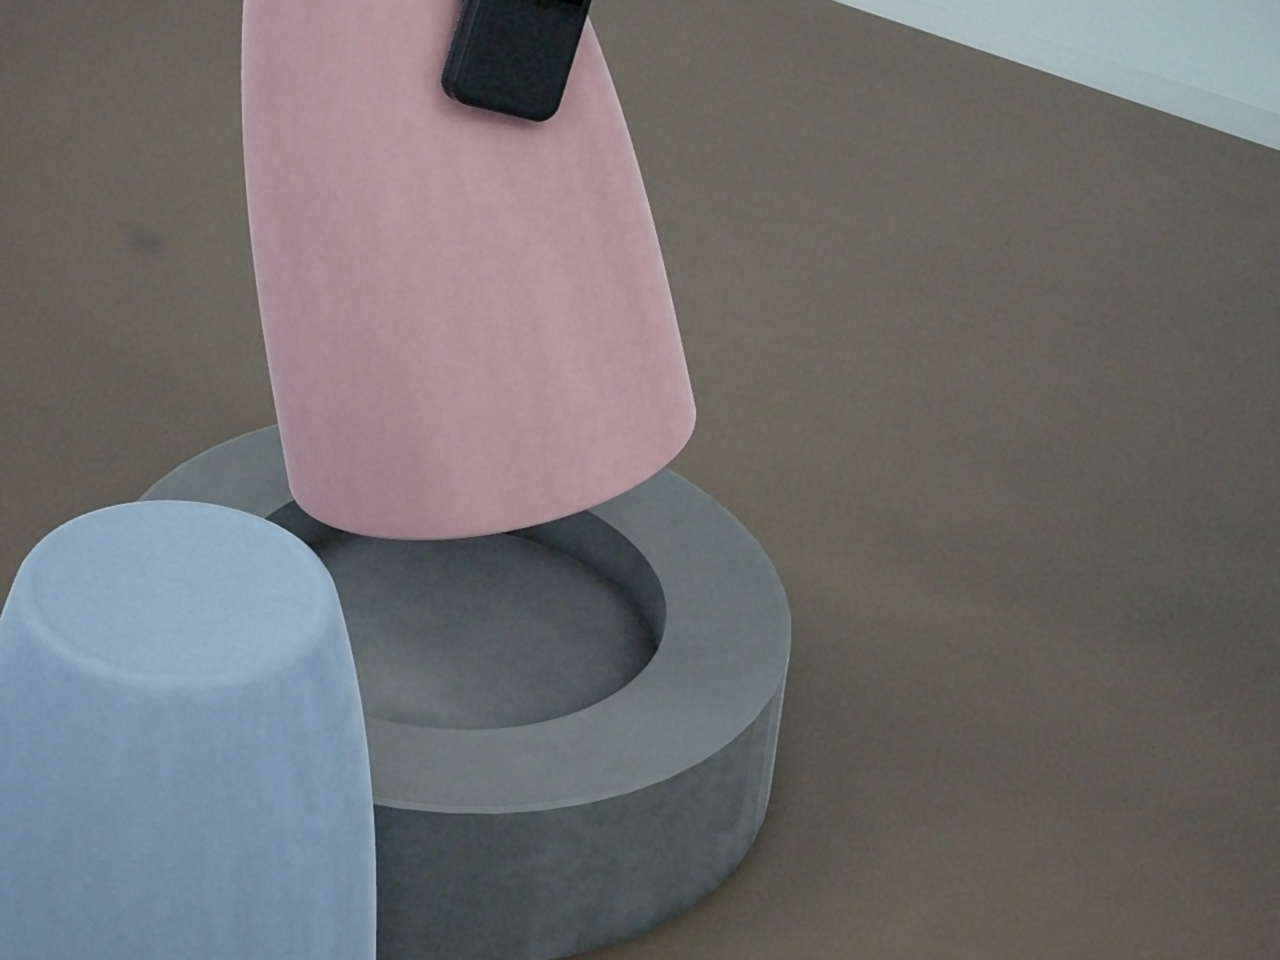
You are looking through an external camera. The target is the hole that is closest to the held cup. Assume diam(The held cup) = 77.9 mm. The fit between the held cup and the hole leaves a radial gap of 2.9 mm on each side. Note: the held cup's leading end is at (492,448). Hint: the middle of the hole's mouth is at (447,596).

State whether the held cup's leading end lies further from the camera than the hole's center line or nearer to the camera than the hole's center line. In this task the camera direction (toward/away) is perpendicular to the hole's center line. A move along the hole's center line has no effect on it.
Further
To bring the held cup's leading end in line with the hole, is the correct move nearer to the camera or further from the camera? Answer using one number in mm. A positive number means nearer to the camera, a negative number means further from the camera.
9.8
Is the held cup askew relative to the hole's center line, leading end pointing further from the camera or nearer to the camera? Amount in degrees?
Nearer, 9°
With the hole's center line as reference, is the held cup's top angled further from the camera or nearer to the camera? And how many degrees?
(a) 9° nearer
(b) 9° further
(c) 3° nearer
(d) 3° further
b
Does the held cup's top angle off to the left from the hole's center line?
Yes
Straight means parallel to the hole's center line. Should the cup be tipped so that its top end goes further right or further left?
right
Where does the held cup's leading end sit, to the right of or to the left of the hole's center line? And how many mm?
Right, 6.0 mm
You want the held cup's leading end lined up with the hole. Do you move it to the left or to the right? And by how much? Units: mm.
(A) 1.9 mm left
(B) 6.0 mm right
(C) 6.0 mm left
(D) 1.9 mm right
C
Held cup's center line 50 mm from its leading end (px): (445,204)
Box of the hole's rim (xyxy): [228, 472, 666, 729]
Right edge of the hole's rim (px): (666,616)
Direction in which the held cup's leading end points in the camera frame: [0.16, 0.90, 0.41]
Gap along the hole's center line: 28.0 mm
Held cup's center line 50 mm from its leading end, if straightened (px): (514,222)
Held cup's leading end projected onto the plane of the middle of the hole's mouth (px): (481,569)
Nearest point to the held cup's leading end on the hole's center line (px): (458,474)
